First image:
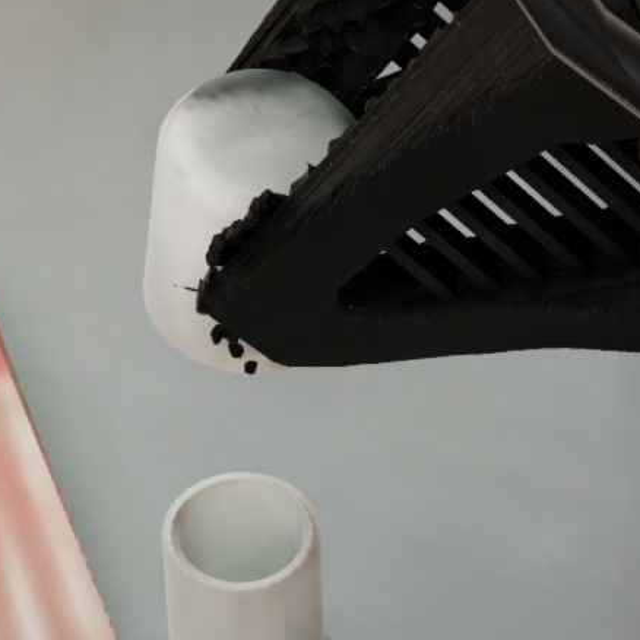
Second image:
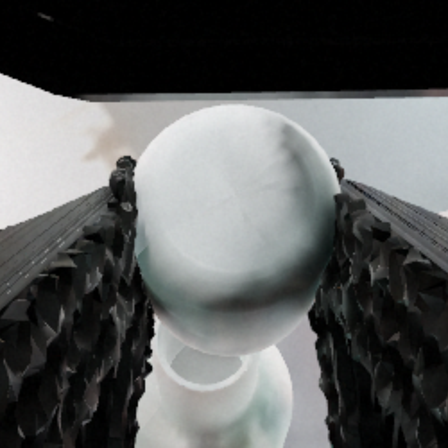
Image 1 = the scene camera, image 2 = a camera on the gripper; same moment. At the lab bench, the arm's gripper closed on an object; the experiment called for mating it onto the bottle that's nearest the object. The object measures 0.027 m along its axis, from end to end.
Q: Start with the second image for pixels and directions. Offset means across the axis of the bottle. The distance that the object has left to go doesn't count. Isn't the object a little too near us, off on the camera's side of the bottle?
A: Yes

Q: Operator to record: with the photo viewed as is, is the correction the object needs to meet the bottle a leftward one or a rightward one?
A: Leftward

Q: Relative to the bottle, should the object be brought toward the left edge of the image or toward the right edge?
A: It should be brought toward the left edge.

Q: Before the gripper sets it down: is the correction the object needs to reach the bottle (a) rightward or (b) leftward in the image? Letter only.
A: b

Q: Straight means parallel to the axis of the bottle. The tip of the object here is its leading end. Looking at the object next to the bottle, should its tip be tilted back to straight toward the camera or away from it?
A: Its tip should be tilted back toward the camera.

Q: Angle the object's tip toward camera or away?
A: toward

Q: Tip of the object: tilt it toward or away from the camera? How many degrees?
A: Toward, 6°
